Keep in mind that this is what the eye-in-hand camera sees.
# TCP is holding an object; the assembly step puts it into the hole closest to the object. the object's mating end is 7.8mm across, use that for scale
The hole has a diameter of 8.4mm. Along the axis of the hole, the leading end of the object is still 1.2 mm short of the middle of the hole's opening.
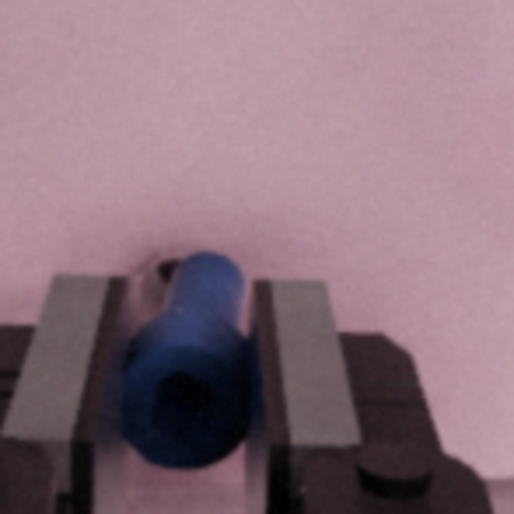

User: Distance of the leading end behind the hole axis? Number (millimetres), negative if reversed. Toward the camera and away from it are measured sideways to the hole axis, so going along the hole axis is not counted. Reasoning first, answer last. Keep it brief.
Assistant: Leading end at (208, 285), hole at (178, 299)
Gap along the axis ≈ 1.2 mm
Pushed straight in, it lands at (209, 281)
Its miss has a component of 25.5 px toward the viewer
Scale that way ≈ 9.02 px/mm
Offset = 25.5 / 9.02 = 2.8 mm
Final answer: -2.8
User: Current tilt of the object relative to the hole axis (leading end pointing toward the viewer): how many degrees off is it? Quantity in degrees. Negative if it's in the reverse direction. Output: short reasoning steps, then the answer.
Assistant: If it were straight, the object would be seen about 22° from end-on
It's seen about 24° from end-on
Its rear end leans 24 - 22 = 2° away from the viewer, so its leading end points toward the viewer
Final answer: +2
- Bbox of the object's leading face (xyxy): [170, 250, 245, 320]
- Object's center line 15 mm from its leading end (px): (194, 350)
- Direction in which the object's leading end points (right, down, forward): [0.07, -0.27, 0.96]
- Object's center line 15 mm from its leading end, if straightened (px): (194, 344)
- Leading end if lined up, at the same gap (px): (177, 303)
